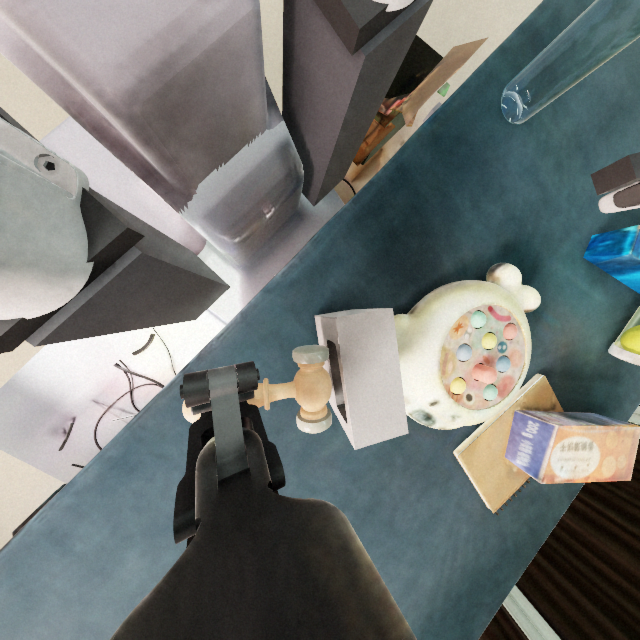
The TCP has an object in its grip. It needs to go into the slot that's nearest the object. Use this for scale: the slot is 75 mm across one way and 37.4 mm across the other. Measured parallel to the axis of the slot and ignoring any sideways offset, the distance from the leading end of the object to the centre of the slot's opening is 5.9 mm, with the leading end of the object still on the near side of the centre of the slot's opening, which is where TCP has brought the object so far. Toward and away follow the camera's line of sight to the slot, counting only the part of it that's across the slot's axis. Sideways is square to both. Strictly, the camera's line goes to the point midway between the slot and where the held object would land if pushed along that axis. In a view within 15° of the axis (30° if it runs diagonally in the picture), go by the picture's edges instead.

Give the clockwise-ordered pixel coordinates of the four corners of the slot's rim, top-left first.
(326, 338), (336, 343), (348, 426), (336, 406)
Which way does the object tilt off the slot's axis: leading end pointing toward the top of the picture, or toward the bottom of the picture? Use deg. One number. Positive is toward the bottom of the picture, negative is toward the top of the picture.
+4
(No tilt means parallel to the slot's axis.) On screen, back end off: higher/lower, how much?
Higher, 4°
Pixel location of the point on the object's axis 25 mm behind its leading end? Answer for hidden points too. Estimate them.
(305, 387)
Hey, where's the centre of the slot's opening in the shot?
(336, 378)
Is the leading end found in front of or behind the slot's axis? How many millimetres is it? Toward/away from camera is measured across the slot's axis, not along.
Hard to tell from this view: probably between 6.0 mm in front and 13.0 mm behind. A closer look or another angle would help.
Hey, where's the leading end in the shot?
(330, 383)
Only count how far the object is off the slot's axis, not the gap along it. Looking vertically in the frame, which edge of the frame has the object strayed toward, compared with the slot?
The bottom edge
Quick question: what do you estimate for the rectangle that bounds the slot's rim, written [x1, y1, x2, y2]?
[326, 338, 348, 426]
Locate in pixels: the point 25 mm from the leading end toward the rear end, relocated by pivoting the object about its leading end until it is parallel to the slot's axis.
(305, 389)
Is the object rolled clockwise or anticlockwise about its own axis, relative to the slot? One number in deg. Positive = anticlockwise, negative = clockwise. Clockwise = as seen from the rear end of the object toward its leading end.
-1
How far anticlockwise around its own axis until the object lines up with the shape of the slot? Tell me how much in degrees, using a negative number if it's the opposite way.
+1
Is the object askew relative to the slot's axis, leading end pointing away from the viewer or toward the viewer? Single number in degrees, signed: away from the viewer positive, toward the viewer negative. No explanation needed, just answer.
+6
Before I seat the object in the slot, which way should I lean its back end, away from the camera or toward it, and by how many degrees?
Away from the camera, by 6 degrees.
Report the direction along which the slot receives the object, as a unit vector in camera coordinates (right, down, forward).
[0.97, -0.16, 0.19]
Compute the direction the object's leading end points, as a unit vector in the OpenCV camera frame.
[0.96, -0.07, 0.27]
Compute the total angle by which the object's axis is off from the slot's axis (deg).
7
